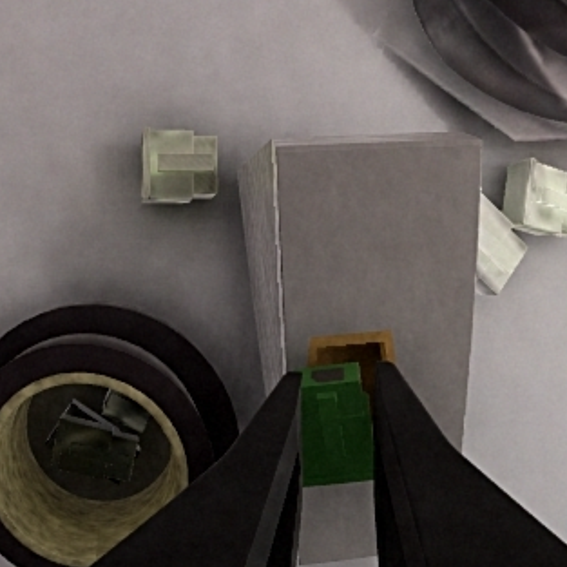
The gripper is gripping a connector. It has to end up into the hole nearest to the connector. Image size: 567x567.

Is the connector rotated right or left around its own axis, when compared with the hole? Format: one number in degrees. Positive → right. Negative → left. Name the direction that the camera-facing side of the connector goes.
-7
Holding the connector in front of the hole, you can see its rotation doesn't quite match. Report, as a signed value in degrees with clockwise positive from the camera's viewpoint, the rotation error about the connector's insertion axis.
-7 degrees
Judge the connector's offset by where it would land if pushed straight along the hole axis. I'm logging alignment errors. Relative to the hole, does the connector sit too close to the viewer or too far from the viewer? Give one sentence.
It sits too far from the viewer.
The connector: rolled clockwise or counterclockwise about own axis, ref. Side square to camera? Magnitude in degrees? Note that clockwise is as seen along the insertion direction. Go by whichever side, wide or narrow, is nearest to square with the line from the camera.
counterclockwise, 9 degrees
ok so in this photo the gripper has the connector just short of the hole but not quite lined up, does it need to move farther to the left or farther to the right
farther to the right
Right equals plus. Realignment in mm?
4.4 mm
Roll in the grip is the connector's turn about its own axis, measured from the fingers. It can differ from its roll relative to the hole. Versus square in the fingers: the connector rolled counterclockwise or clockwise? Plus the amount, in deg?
counterclockwise, 8 degrees
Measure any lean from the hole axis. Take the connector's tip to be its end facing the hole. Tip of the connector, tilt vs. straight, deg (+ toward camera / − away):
-4°
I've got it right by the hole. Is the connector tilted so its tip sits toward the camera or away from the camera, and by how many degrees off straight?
Tip away from the camera, 4°
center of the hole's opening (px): [351, 394]
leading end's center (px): [333, 411]
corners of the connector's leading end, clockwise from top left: [288, 367], [363, 359], [375, 452], [305, 459]
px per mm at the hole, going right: 5.2
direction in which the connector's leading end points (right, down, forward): [0.02, -0.26, 0.96]
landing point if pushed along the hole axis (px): [331, 405]
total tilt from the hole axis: 10 degrees
